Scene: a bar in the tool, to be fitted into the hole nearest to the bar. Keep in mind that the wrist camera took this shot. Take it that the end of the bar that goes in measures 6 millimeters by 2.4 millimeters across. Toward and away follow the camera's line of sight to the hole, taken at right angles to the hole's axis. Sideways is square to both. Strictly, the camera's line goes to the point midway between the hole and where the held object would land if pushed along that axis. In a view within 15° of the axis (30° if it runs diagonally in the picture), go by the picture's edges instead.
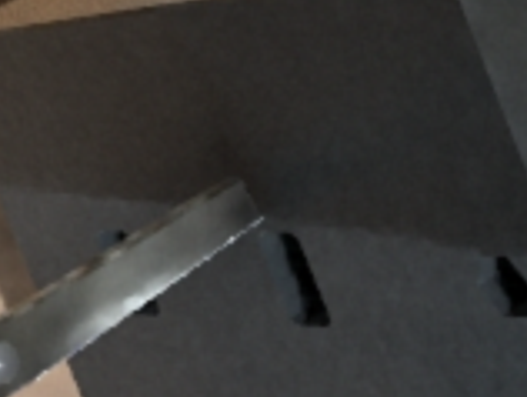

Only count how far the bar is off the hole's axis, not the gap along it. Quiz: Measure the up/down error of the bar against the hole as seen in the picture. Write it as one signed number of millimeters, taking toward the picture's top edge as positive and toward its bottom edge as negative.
+9 mm
